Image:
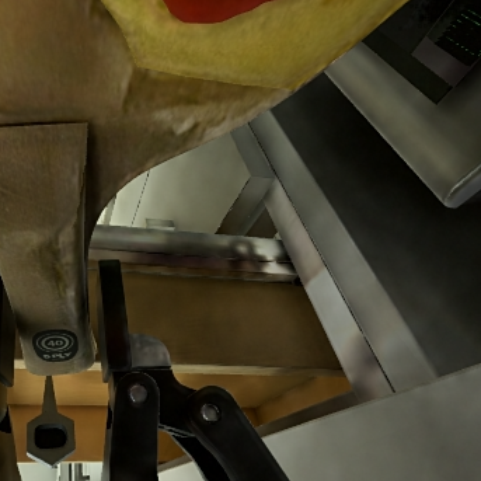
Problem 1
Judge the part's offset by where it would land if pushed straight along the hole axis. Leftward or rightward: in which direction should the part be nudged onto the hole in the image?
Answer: Leftward

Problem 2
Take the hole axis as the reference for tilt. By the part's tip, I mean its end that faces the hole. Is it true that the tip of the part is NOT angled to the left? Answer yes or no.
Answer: yes

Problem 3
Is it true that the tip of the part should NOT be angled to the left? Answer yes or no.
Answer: no

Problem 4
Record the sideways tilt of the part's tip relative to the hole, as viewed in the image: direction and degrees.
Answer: Right, 5.7°

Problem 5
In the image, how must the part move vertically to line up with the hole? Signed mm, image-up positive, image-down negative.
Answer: +4.3 mm
